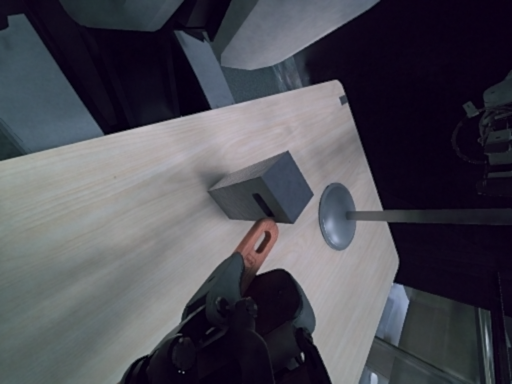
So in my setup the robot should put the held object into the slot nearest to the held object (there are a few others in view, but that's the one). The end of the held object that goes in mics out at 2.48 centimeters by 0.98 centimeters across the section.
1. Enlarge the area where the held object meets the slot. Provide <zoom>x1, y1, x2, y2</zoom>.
<zoom>240, 160, 350, 270</zoom>
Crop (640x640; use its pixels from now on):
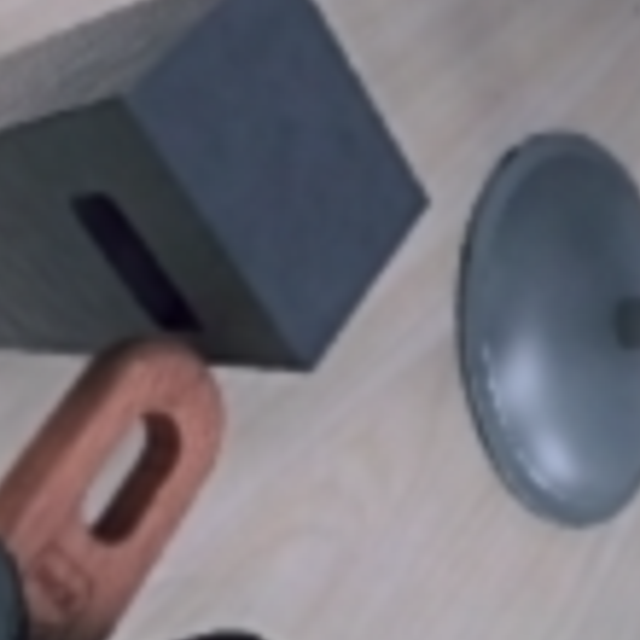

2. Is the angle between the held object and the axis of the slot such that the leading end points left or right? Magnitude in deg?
Left, 4 degrees

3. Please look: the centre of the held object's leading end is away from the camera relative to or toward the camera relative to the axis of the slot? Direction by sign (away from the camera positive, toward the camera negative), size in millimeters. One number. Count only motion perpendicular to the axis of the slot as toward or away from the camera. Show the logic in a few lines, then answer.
Leading end at (189, 358), slot at (134, 265)
Gap along the axis ≈ 2.0 mm
Pushed straight in, it lands at (196, 349)
Its miss has a component of 23.8 px away from the camera
Scale that way ≈ 3.09 px/mm
Offset = 23.8 / 3.09 = 7.7 mm
So: 7.7

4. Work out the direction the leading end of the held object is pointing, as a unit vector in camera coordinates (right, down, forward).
[0.57, -0.69, 0.46]

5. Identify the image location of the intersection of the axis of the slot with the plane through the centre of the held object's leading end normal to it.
(126, 274)

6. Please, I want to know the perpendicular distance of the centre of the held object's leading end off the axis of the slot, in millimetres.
17.0 mm
